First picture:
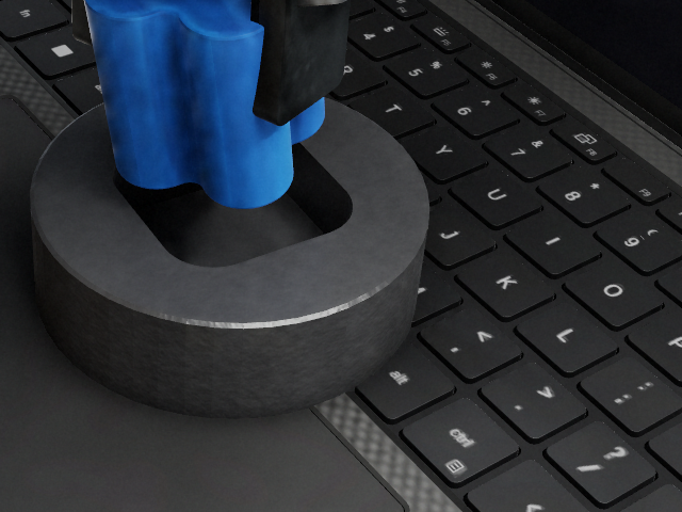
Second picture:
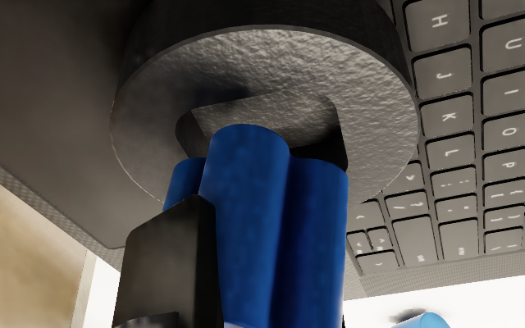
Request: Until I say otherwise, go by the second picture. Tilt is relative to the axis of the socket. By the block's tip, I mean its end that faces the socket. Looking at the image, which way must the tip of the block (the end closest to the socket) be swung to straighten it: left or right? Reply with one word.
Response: left
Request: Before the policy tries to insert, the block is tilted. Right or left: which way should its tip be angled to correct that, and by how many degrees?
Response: Left, 8 degrees
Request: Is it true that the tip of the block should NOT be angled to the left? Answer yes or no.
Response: no
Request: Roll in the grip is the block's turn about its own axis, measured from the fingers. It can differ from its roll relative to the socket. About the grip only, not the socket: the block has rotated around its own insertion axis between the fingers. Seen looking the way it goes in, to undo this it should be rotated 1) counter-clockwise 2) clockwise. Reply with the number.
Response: 2
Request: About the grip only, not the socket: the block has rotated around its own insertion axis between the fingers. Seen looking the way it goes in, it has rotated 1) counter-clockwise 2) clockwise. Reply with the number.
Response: 1
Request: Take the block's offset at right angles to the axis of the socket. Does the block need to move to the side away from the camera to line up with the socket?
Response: Yes
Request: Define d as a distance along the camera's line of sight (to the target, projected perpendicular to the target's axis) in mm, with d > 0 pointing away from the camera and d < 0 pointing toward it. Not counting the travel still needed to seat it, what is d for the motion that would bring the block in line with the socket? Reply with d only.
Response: 3.1
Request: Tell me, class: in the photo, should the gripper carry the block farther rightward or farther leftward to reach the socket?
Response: It should carry it farther rightward.
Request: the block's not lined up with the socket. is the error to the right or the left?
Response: to the left
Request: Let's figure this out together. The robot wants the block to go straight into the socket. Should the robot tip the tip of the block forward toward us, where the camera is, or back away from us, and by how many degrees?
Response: Back away from us, 4 degrees.
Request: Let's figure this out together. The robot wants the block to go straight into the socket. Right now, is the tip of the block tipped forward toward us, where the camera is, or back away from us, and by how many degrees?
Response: Forward toward us, 4 degrees.
